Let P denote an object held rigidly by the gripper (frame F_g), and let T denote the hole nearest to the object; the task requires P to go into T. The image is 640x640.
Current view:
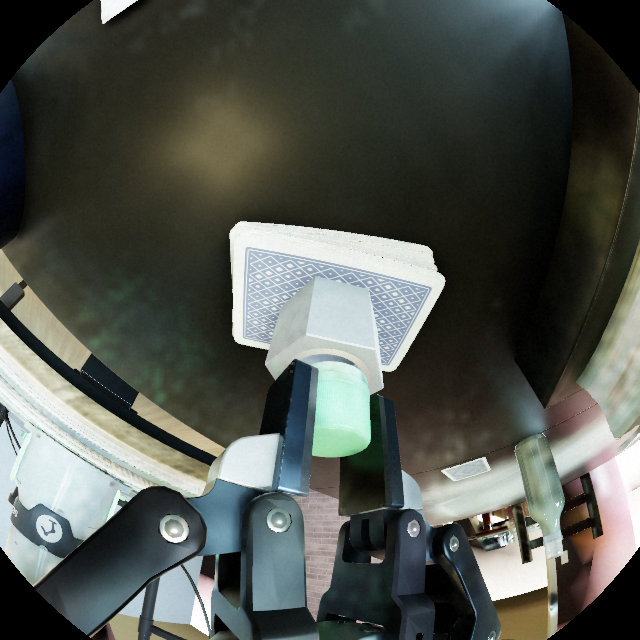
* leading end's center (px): [331, 384]
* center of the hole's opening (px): [326, 378]
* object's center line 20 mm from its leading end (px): [328, 437]
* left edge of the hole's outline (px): [289, 375]
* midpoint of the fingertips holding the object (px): [331, 394]
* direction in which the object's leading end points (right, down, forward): [0.06, -0.65, 0.76]
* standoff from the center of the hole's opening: 4.7 mm
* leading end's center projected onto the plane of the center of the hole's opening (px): [331, 373]
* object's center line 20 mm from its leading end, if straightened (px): [327, 436]
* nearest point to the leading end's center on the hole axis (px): [325, 389]

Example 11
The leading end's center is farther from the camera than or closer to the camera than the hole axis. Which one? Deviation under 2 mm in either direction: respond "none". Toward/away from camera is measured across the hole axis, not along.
closer
